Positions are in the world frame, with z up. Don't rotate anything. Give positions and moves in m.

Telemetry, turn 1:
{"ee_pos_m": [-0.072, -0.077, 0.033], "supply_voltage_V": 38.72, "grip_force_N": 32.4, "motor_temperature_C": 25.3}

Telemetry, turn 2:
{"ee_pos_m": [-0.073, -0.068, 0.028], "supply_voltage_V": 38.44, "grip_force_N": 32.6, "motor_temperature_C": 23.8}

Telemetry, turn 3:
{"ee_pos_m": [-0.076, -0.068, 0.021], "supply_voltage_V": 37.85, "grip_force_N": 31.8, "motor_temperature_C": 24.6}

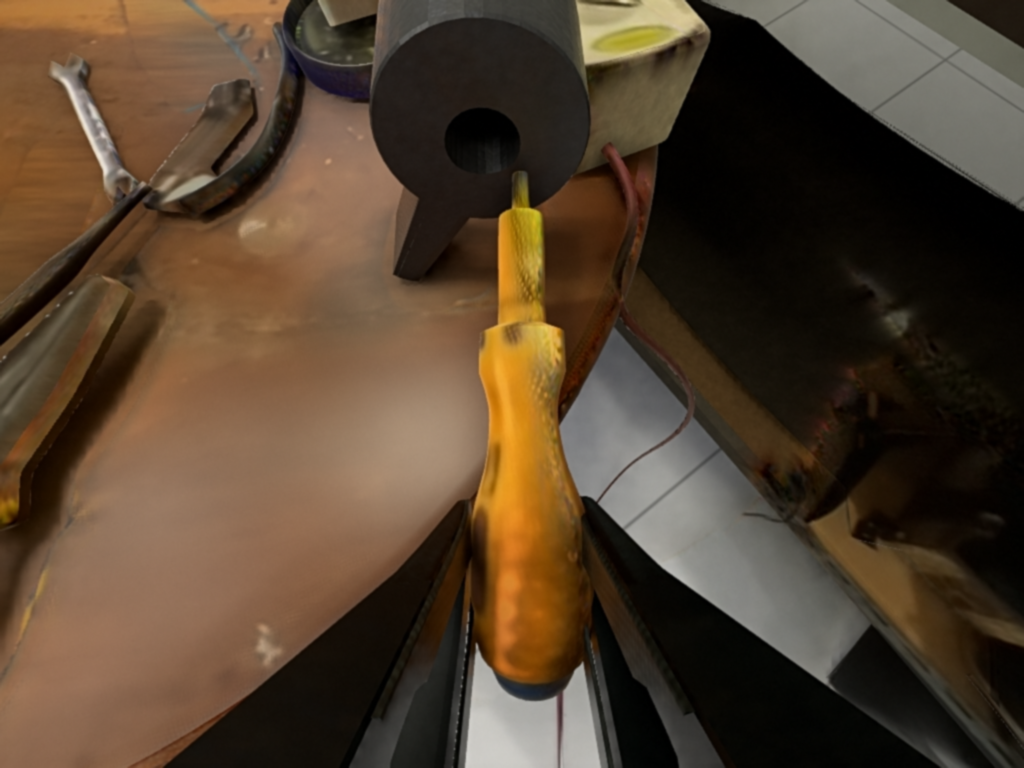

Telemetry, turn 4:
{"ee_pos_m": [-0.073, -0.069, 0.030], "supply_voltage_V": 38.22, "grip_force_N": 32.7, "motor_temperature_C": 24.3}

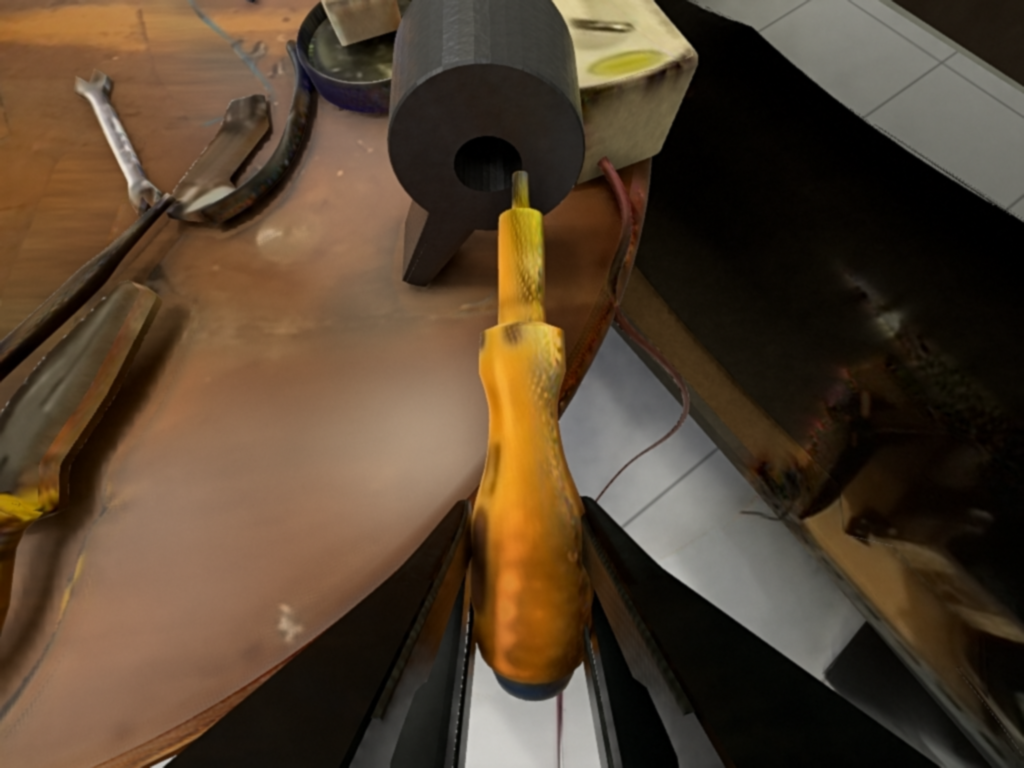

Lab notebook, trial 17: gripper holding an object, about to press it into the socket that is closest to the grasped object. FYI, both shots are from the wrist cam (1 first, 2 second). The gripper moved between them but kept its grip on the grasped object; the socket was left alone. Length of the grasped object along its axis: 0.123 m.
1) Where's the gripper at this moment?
[-0.073, -0.069, 0.030]
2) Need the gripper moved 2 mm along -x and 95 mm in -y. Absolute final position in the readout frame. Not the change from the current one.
[-0.075, -0.164, 0.030]
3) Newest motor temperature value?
24.3 C
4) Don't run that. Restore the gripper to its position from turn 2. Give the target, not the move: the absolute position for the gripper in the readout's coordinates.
[-0.073, -0.068, 0.028]
